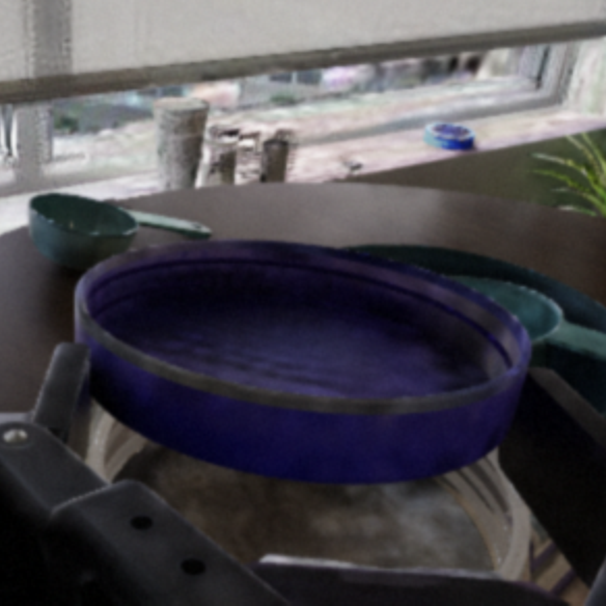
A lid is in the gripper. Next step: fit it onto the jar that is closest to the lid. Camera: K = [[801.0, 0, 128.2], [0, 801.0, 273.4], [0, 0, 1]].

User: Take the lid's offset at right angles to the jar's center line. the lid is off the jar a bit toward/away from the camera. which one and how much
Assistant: away, 9.9 mm

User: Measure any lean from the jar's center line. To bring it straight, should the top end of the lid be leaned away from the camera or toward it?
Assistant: Lean it 9 degrees toward the camera.

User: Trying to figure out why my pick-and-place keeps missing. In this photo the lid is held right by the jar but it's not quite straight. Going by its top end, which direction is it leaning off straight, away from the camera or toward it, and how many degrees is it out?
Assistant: Away from the camera, 9°

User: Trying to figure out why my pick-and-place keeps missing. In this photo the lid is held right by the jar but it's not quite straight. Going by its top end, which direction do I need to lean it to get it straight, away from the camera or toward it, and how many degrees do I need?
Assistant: Toward the camera, 9°

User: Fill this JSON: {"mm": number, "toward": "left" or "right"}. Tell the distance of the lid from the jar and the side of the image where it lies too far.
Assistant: {"mm": 6.6, "toward": "left"}
